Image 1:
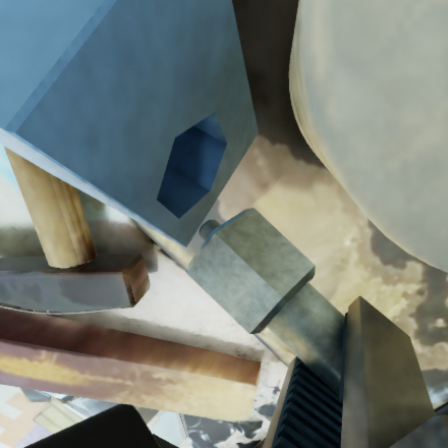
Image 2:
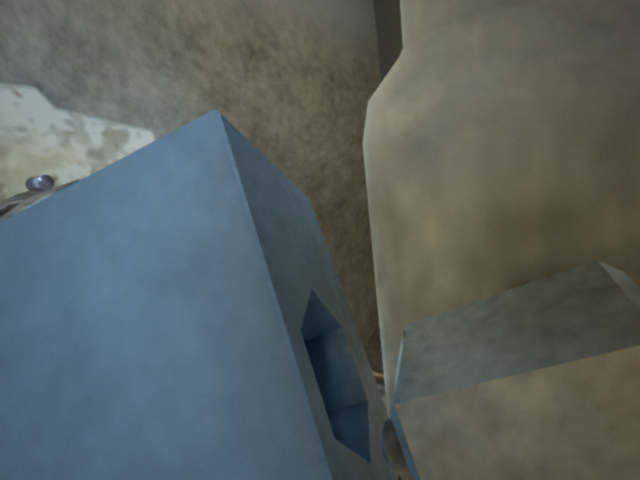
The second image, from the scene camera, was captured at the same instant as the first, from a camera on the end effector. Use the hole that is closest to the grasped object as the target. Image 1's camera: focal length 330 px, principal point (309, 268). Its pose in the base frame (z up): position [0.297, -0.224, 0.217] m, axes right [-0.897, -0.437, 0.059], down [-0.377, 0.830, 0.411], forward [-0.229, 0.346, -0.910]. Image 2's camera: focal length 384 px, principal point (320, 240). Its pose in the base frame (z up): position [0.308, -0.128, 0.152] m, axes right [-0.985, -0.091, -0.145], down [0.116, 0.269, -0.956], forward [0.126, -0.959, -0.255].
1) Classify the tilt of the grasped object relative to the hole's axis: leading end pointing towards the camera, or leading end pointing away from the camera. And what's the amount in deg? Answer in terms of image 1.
Away, 1 degree
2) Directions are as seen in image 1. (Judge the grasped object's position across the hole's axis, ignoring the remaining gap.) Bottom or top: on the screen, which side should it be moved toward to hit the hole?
top
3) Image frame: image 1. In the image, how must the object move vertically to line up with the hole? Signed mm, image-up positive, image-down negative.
+15.3 mm
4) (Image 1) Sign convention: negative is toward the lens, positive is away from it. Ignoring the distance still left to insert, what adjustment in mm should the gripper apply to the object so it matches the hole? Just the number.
-10.6
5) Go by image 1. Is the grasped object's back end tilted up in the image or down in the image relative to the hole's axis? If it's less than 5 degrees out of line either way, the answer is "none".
Down
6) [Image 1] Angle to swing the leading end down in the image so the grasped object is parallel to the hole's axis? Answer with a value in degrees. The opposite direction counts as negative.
15
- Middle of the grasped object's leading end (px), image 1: (205, 226)
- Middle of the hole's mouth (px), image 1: (195, 168)
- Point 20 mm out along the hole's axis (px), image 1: (249, 198)
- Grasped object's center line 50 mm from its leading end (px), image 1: (308, 324)
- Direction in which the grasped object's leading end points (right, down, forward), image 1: [-0.73, -0.68, 0.05]
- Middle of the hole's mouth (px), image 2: (339, 370)
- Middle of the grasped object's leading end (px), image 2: (389, 446)
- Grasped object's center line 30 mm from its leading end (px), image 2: (595, 408)
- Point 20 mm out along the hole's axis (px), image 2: (431, 338)
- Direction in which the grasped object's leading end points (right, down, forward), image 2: [-0.81, 0.40, 0.43]
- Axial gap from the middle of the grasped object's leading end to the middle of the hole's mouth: 7.5 mm
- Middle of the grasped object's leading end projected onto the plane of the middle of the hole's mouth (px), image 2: (347, 459)
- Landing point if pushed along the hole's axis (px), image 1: (187, 215)
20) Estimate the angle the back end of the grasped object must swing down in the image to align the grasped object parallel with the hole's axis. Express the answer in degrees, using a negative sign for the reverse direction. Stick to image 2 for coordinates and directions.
-3
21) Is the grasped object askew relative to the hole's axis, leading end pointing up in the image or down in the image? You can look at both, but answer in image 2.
Up
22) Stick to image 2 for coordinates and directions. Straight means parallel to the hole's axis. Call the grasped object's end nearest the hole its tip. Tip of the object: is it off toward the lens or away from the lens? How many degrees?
Away from the lens, 14°
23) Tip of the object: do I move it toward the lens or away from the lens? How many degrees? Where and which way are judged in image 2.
Toward the lens, 14°
